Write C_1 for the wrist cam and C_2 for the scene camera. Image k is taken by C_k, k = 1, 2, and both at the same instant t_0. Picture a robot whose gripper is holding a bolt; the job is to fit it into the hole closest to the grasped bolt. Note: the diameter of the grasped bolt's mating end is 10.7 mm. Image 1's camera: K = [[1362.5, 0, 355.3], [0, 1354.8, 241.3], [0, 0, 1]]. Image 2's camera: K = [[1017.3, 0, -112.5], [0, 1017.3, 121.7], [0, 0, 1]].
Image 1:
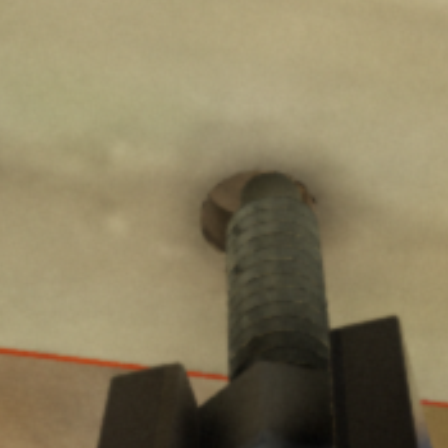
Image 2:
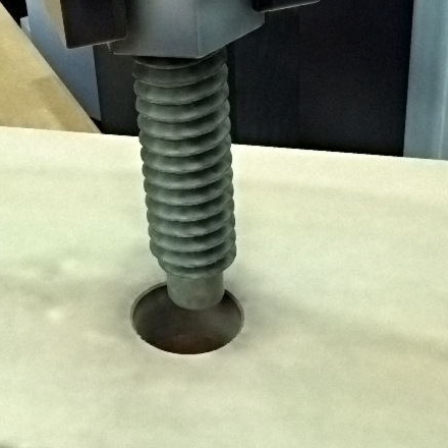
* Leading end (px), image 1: (270, 194)
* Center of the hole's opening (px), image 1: (259, 218)
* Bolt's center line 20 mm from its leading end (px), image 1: (276, 296)
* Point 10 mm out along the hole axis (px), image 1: (262, 268)
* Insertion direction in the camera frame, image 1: [-0.10, -0.60, 0.79]
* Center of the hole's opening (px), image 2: (186, 315)
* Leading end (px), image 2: (196, 294)
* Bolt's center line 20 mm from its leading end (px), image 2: (187, 172)
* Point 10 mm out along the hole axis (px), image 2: (182, 256)
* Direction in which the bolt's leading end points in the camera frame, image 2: [0.20, 0.85, 0.48]
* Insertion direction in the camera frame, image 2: [0.20, 0.85, 0.49]
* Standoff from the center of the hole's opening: 0 mm
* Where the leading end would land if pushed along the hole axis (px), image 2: (196, 296)
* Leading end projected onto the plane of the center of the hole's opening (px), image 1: (269, 193)

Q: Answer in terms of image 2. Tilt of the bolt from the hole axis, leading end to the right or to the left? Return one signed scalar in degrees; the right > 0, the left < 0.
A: 0.6

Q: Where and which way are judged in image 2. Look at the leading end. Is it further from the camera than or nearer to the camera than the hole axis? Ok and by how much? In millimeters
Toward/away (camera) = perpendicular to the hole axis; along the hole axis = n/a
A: Further, 4 mm

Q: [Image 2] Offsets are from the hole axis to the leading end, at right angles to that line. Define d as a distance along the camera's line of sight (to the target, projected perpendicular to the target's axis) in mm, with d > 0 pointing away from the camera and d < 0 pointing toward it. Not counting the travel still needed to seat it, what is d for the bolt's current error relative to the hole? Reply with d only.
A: 4

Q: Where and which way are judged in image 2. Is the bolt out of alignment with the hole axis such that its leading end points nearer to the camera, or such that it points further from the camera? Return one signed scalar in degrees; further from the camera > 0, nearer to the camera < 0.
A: -0.5
